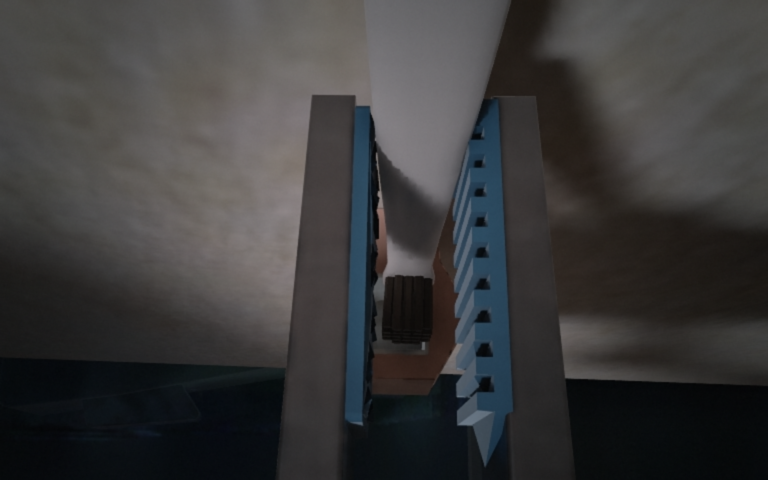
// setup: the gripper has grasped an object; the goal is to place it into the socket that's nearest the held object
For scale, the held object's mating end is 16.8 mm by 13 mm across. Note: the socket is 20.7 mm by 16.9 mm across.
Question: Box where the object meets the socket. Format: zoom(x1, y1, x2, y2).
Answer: zoom(310, 210, 510, 410)
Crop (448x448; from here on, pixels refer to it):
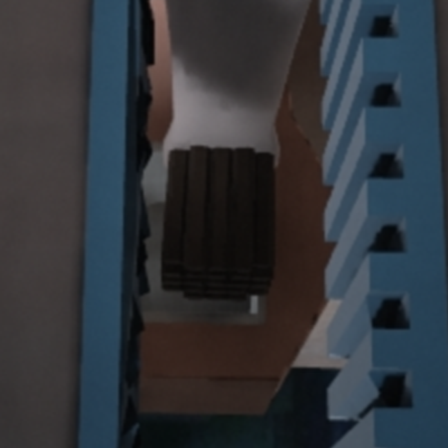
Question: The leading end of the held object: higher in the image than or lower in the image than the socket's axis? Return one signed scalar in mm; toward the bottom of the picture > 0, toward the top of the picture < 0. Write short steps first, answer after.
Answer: Leading end at (216, 232), socket at (195, 230)
Gap along the axis ≈ 12.0 mm
Pushed straight in, it lands at (215, 253)
Its miss has a component of 22.8 px toward the bottom of the picture
Scale that way ≈ 7.87 px/mm
Offset = 22.8 / 7.87 = 2.9 mm
Answer: 2.9
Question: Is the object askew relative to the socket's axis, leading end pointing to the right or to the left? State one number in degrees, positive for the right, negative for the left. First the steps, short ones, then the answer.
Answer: Leading end at (216, 232)
50 mm back along its center line: (229, 106)
If it were straight, that would be at (224, 111)
The difference has a component of 5.0 px to the right
At about 11.72 px/mm, that's 5.0 / 11.72 = 0.4 mm
Its back end leans asin(0.4 / 50) = 0° that way
Answer: 0
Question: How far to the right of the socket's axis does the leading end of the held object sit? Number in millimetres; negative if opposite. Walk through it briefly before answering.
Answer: Leading end at (216, 232), socket at (195, 230)
Gap along the axis ≈ 12.0 mm
Pushed straight in, it lands at (215, 253)
Its miss has a component of 19.7 px to the right
Scale that way ≈ 7.98 px/mm
Offset = 19.7 / 7.98 = 2.5 mm
Answer: 2.5
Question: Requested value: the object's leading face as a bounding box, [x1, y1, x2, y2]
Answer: [185, 165, 251, 303]
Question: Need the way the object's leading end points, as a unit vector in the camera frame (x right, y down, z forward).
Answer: [0.01, 0.32, 0.95]
